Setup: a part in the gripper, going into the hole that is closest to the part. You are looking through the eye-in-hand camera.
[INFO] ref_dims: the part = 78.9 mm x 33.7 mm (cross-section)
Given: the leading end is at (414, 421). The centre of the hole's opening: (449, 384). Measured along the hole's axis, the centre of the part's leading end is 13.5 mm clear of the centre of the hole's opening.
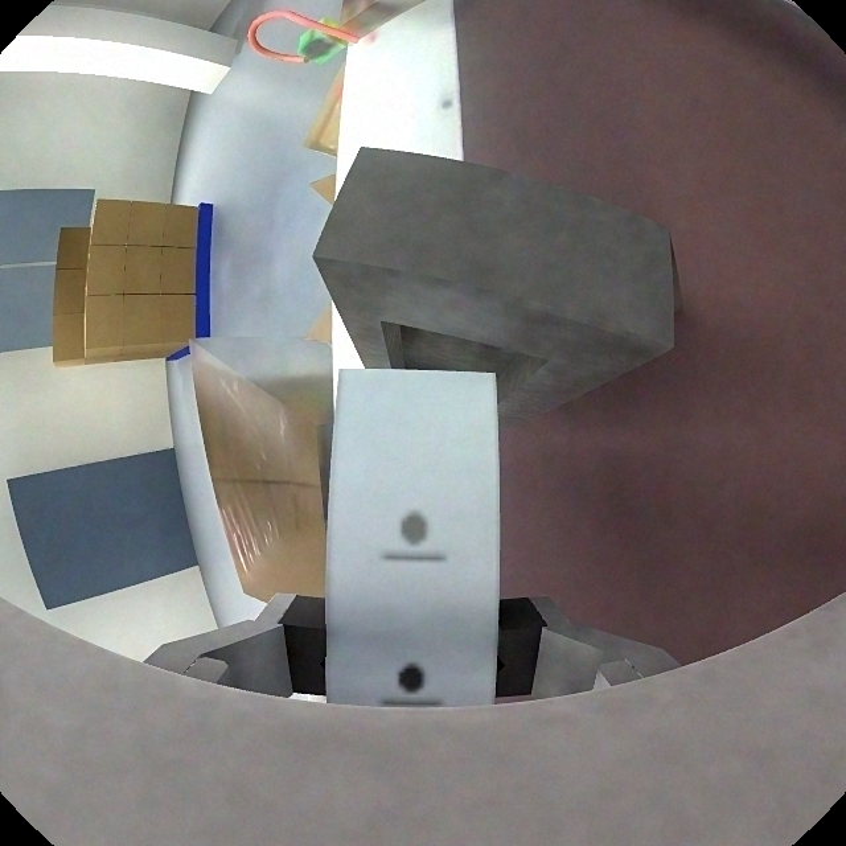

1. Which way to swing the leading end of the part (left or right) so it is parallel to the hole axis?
right

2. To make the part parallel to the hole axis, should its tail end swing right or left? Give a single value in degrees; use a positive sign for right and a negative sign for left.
-12

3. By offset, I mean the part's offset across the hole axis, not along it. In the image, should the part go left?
No

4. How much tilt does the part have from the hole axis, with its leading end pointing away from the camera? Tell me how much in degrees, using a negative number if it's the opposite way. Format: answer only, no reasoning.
9

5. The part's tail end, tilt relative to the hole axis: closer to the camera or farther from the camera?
closer

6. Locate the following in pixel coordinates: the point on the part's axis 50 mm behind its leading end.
(410, 586)

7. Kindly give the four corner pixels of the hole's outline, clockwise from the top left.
(380, 320), (549, 360), (483, 416), (397, 396)

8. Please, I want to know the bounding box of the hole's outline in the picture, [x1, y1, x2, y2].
[380, 320, 549, 416]

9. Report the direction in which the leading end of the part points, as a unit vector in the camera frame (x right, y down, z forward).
[0.02, -0.96, 0.28]

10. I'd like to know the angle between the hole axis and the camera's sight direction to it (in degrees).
76°

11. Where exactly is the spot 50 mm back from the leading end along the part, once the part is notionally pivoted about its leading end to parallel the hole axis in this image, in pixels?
(378, 577)

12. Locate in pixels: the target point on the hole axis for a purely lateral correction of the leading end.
(439, 426)

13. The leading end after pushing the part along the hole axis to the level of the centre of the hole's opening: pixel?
(424, 380)

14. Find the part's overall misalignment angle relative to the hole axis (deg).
14°
